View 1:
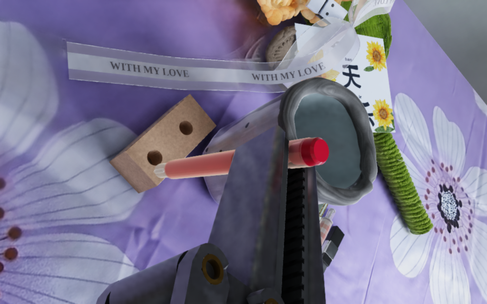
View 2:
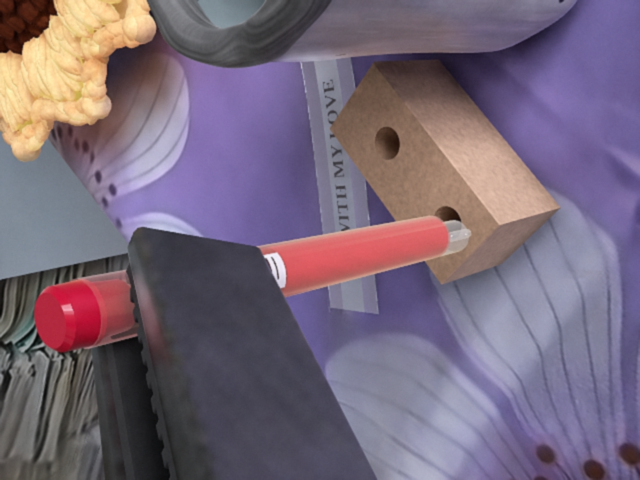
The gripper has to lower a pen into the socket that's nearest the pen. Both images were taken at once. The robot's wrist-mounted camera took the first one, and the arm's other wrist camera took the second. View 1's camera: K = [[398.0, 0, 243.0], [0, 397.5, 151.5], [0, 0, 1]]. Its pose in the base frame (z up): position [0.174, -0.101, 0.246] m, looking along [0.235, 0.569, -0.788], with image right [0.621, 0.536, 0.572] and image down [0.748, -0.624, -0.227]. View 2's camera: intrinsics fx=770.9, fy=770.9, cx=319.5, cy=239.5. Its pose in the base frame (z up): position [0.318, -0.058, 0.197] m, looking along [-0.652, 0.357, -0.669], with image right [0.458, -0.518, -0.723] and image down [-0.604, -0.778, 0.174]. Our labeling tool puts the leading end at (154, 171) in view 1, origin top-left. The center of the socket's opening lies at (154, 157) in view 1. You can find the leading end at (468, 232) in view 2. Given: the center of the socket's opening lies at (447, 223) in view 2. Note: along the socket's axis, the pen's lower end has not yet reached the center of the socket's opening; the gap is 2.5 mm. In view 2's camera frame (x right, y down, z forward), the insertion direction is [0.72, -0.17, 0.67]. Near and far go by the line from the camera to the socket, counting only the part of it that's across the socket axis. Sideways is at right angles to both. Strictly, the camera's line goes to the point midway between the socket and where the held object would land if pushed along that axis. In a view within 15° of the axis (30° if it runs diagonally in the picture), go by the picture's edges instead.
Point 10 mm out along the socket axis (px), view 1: (161, 153)
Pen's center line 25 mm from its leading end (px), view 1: (176, 168)
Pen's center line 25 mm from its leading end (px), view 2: (417, 244)
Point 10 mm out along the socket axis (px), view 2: (423, 229)
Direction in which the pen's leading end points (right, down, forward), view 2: [0.63, -0.12, 0.77]
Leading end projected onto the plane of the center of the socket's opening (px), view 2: (474, 231)
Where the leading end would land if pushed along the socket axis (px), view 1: (153, 172)
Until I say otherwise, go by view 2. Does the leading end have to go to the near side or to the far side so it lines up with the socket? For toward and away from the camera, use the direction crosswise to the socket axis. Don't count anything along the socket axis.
Far side
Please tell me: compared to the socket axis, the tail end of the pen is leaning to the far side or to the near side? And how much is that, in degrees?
8° to the near side
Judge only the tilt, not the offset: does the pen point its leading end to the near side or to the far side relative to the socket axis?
Far side
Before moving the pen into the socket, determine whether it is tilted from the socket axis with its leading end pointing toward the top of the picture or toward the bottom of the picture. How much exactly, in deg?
2° down
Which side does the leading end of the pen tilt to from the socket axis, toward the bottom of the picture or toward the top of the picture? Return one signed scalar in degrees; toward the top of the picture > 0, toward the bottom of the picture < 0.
-2
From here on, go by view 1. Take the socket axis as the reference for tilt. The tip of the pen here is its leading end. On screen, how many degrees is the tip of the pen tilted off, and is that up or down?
8°, up
